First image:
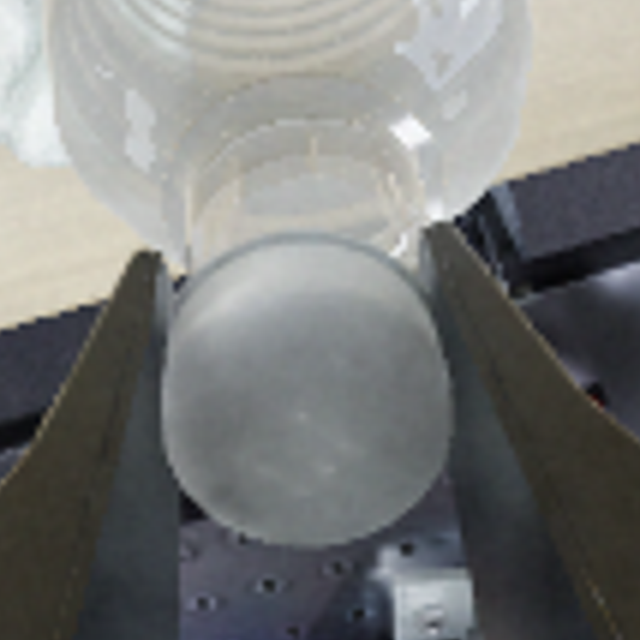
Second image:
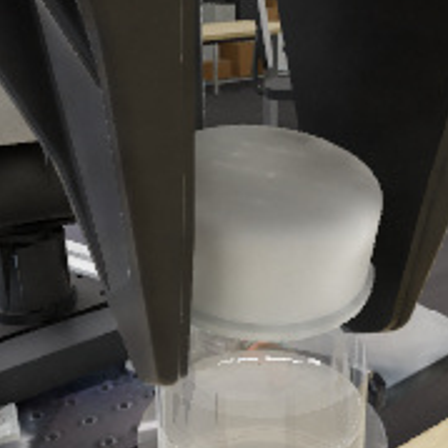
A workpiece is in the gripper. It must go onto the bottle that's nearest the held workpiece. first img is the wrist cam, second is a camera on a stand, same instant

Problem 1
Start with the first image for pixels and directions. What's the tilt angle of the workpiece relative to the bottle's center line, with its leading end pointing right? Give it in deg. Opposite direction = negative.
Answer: 0

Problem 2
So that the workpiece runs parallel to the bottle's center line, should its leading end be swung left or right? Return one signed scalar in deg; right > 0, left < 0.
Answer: 0

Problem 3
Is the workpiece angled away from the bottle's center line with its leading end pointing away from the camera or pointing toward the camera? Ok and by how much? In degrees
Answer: 14° away

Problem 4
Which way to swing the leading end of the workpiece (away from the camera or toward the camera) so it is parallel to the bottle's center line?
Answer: toward

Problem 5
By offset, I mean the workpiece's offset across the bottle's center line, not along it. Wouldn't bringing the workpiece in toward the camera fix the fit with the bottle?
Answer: Yes
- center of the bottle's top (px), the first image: (311, 264)
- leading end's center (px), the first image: (302, 366)
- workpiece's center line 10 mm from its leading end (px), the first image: (306, 413)
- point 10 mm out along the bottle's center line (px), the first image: (318, 324)
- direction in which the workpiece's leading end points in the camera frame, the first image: [0.01, -0.34, 0.94]
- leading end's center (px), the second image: (252, 260)
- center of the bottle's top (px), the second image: (259, 349)
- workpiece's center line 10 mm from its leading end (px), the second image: (262, 189)
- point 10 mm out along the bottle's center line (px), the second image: (259, 273)
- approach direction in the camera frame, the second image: [0.04, 0.92, 0.38]
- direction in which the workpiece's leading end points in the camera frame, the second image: [-0.06, 0.81, 0.58]
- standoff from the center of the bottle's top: 8.9 mm
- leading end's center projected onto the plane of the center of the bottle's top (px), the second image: (253, 325)
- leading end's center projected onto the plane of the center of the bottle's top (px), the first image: (297, 311)
